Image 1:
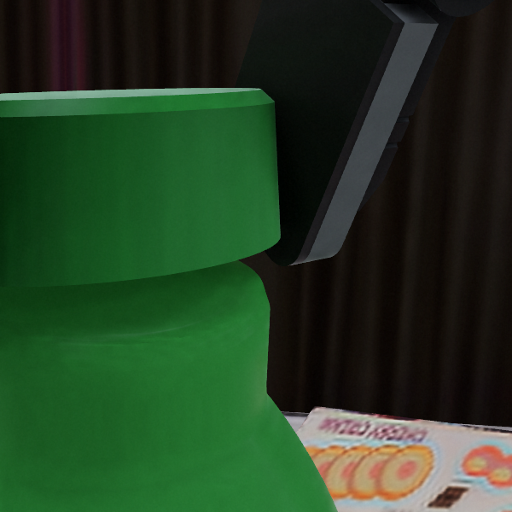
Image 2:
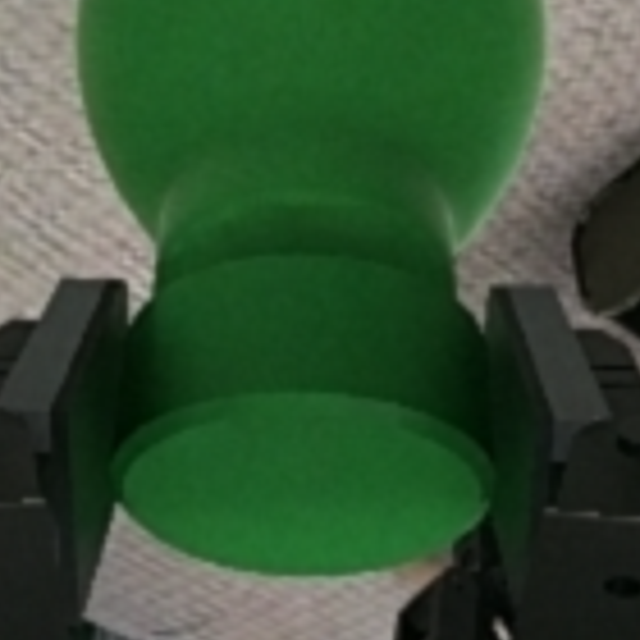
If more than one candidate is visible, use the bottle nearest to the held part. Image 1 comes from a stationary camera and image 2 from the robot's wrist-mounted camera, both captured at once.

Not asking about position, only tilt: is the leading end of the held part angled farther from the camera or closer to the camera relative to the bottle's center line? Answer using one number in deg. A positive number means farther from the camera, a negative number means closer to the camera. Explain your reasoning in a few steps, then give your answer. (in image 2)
If it were straight, the held part would be seen about 47° from end-on
It's seen about 57° from end-on
Its back end leans 57 - 47 = 10° farther from the camera, so its leading end points closer to the camera
=> -10

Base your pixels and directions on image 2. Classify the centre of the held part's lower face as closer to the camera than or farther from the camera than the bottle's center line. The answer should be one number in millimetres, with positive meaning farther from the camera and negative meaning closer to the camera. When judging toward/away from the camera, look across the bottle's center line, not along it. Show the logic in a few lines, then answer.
Image 2: leading end at (306, 363), bottle at (304, 316)
Image 1: leading end at (105, 245), bottle at (120, 286)
Let g be the gap along the axis, d the offset away from image 2's camera, and s the offset to the right in image 2
s ≈ 0.4 mm
In image 2 it looks 5.1 mm out along the axis: 0.72 g + 0.7 d = 5.1
In image 1 it looks 4.7 mm out along the axis: 0.93 g + 0.33 d - 0.16 s = 4.7
Solving: g = 4.0 mm, d = 3.2 mm
=> 3.2

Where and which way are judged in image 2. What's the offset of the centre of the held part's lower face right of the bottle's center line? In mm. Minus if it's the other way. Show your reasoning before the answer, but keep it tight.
Leading end at (306, 363), bottle at (304, 316)
Gap along the axis ≈ 4.0 mm
Pushed straight on, it lands at (306, 336)
Its miss has a component of 3.2 px right
Scale that way ≈ 9.03 px/mm
Offset = 3.2 / 9.03 = 0.4 mm
=> 0.4
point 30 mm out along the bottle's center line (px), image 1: (123, 22)
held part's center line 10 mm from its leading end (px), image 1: (99, 159)
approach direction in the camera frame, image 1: [-0.10, 0.96, 0.25]
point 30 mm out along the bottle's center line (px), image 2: (297, 537)
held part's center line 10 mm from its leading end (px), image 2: (303, 441)
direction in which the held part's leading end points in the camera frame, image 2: [0.02, -0.71, 0.71]
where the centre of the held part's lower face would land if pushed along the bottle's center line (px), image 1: (105, 277)

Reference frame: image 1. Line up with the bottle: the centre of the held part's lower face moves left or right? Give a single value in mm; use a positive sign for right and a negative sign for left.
1.7

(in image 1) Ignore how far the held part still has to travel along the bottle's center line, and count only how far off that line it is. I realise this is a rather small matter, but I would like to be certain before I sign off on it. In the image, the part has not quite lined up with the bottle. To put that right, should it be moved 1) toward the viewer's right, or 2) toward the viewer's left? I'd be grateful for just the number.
1
